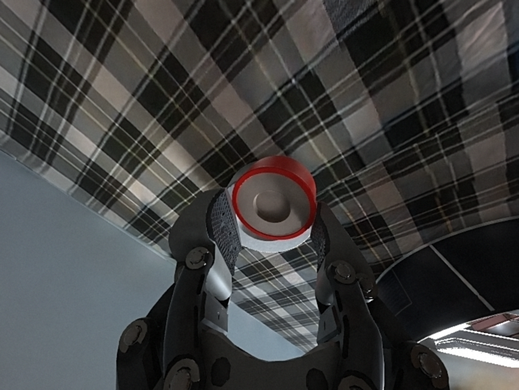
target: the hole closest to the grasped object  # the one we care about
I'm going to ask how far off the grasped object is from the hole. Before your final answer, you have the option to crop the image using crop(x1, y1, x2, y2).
crop(170, 50, 400, 280)
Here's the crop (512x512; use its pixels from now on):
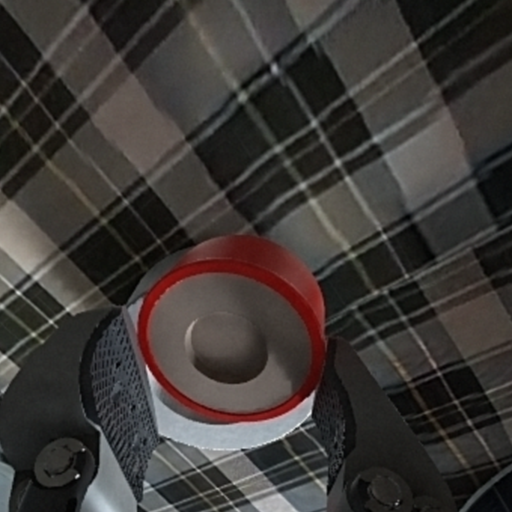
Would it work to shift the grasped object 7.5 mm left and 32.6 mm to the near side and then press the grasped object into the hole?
No. That move goes the wrong way. Tilt the grasped object's back end 9° right, pivoting on its leading end. Move the grasped object 7.5 mm left and 32.6 mm to the far side. Then push it straight in.
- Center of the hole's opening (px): [212, 376]
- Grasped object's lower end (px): [241, 310]
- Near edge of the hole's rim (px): [218, 317]
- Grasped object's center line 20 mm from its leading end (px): [228, 342]
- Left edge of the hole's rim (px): [145, 367]
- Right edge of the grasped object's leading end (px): [321, 325]
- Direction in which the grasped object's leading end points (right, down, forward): [0.28, -0.48, 0.83]
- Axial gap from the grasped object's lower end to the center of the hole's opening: 4.4 mm
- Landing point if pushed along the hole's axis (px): [241, 304]
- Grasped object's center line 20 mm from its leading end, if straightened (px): [239, 344]
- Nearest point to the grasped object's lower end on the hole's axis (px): [211, 383]
